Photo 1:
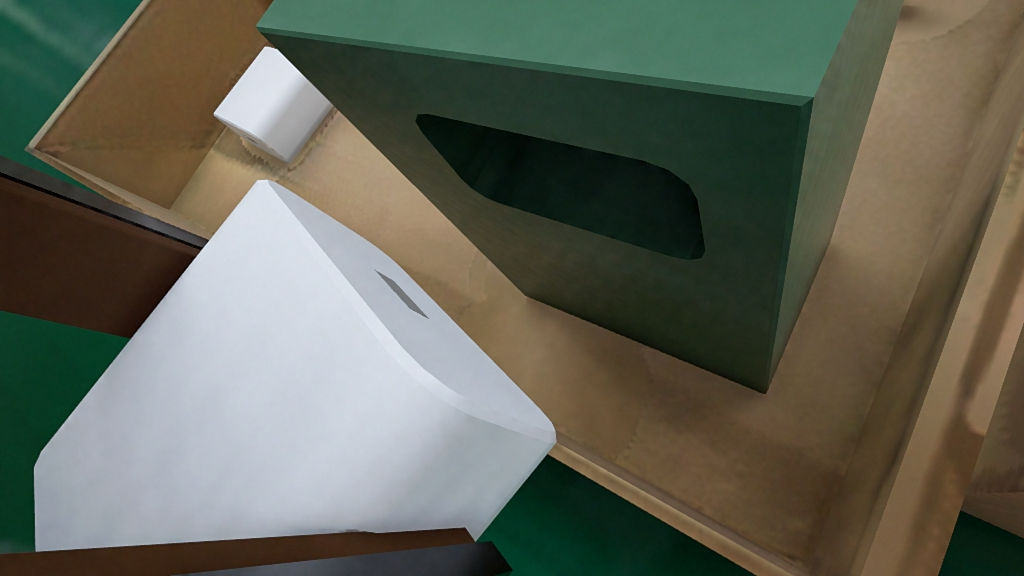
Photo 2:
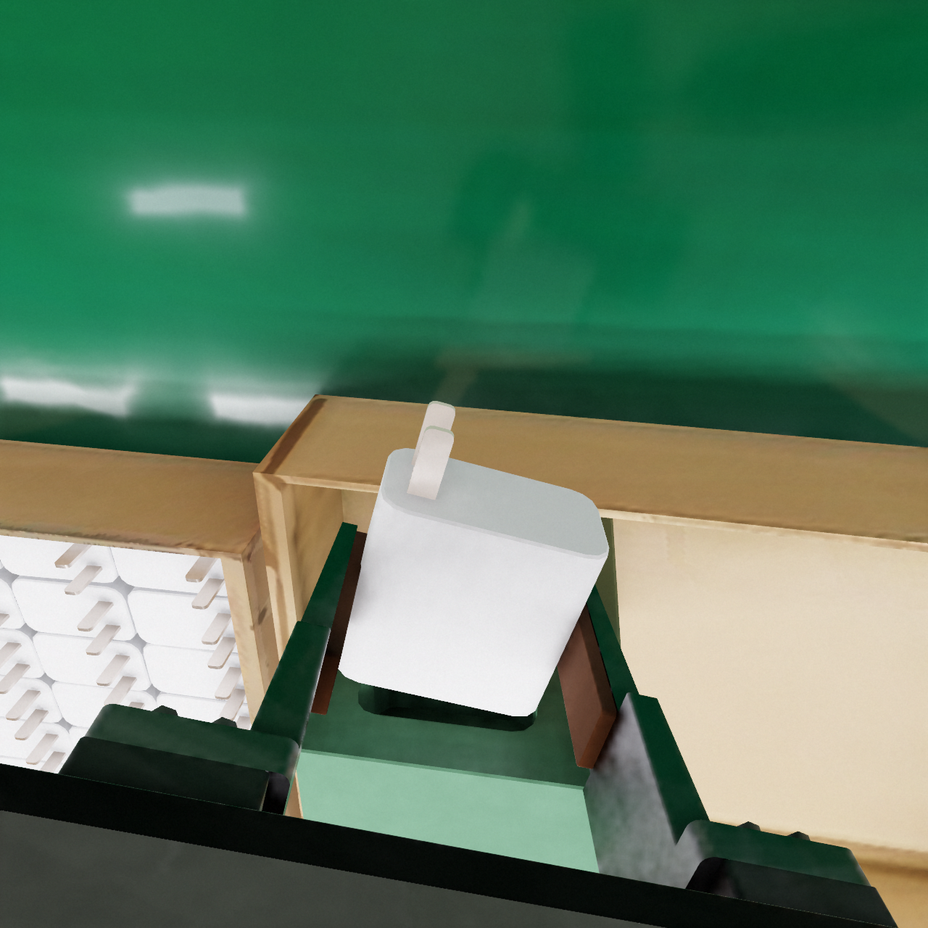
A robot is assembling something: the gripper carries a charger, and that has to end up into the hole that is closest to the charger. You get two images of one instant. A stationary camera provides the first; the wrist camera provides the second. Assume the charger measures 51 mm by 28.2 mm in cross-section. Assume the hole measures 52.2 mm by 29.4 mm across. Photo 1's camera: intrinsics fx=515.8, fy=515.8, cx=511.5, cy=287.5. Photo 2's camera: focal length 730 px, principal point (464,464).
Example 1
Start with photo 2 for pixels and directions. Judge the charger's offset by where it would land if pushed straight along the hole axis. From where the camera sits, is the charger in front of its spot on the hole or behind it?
in front
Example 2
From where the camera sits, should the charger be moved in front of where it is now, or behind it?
behind
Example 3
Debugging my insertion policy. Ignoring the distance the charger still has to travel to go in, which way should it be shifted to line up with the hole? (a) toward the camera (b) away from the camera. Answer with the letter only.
b
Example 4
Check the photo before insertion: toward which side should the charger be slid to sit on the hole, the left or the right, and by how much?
The right, 3 mm
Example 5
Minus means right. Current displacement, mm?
3 mm
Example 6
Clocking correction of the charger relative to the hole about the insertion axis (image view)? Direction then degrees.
CW 7.2 deg
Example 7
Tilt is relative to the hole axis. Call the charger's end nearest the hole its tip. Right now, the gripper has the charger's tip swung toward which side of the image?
Left
